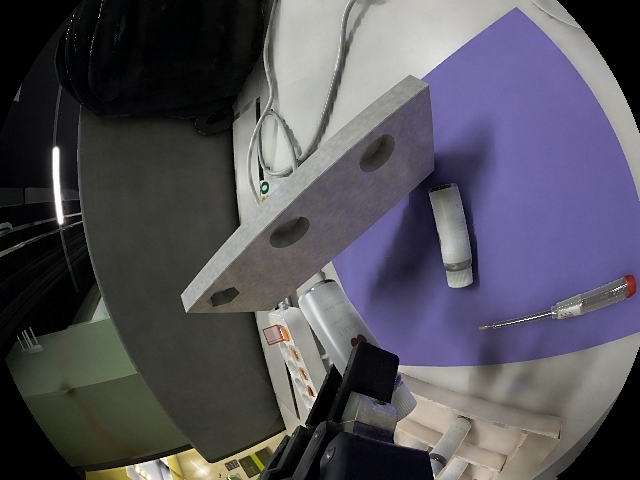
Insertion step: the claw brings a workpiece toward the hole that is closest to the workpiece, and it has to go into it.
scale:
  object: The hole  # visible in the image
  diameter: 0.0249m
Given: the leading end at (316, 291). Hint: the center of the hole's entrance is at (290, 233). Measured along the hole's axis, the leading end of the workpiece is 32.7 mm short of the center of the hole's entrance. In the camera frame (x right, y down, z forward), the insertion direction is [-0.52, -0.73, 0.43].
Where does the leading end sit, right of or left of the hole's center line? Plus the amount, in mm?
left, 5.1 mm

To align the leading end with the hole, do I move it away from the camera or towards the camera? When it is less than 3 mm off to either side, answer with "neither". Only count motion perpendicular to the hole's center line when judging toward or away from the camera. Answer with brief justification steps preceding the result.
Leading end at (316, 291), hole at (290, 233)
Gap along the axis ≈ 32.7 mm
Pushed straight in, it lands at (287, 246)
Its miss has a component of 9.6 px away from the camera
Scale that way ≈ 0.88 px/mm
Offset = 9.6 / 0.88 = 10.9 mm
Final answer: towards

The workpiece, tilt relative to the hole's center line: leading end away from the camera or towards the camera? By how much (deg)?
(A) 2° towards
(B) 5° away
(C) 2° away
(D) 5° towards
B

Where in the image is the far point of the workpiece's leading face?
(320, 297)

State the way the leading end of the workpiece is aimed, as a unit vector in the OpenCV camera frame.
[-0.50, -0.70, 0.51]

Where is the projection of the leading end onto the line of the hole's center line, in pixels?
(321, 280)

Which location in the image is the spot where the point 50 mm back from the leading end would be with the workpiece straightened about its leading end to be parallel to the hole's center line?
(368, 369)
